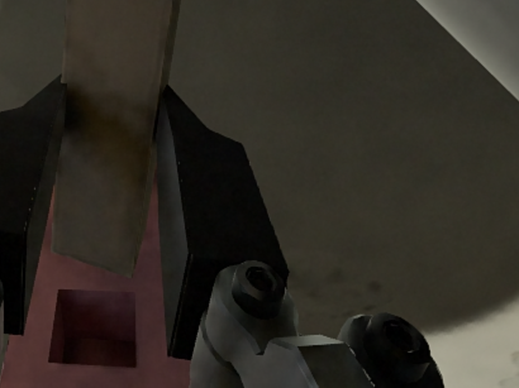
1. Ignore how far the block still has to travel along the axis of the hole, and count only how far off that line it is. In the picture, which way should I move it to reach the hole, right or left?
left

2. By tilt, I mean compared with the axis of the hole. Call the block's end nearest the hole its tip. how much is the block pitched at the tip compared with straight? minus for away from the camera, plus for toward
+6.4°

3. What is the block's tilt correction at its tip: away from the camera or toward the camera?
The tip needs 6.4° away from the camera.

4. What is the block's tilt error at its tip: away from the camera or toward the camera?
The tip is off by 6.4° toward the camera.

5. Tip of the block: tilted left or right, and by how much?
Left by 7.9°

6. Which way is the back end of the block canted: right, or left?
It's canted right.

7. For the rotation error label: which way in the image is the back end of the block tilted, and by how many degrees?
Right, 7.9°

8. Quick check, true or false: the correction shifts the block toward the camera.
True

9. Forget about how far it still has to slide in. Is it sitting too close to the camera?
No

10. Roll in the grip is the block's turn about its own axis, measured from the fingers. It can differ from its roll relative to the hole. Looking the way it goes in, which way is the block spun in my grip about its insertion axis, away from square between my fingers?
Clockwise

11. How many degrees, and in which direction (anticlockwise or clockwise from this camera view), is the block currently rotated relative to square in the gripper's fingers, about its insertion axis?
13.3°, clockwise

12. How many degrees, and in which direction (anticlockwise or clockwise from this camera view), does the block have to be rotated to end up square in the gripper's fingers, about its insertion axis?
13.3°, anticlockwise

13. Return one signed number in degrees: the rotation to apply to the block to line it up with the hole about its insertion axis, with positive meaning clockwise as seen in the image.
-13.6

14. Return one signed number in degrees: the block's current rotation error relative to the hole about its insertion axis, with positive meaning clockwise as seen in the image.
13.6
